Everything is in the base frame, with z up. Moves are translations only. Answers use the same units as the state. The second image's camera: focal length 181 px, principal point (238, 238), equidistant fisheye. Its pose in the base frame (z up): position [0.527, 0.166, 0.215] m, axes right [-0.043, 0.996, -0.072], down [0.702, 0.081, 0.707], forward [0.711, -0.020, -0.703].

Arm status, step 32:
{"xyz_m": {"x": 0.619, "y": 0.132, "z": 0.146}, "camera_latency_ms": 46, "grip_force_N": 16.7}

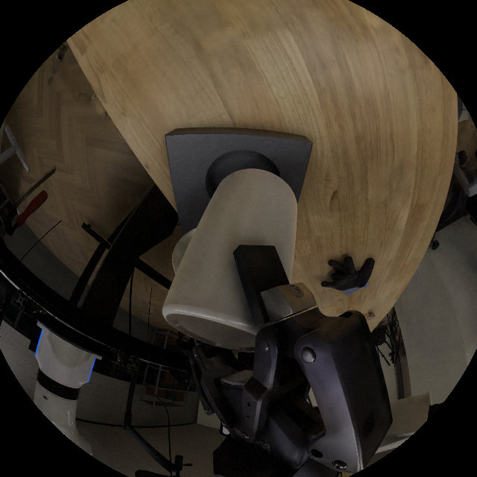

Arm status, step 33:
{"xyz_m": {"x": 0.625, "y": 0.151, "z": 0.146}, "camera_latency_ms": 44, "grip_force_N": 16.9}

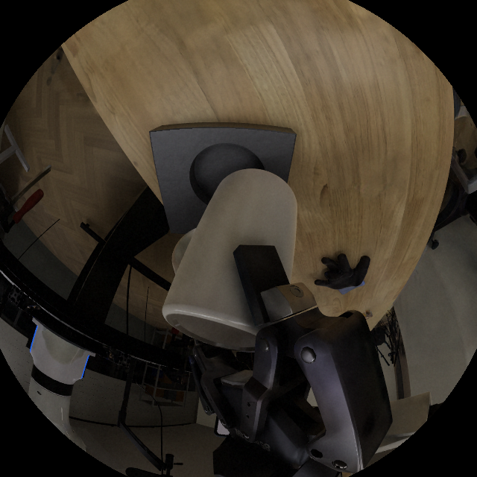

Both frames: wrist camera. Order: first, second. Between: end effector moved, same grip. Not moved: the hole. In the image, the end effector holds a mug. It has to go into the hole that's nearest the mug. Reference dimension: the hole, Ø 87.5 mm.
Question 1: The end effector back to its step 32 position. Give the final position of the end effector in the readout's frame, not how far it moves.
{"x": 0.619, "y": 0.132, "z": 0.146}
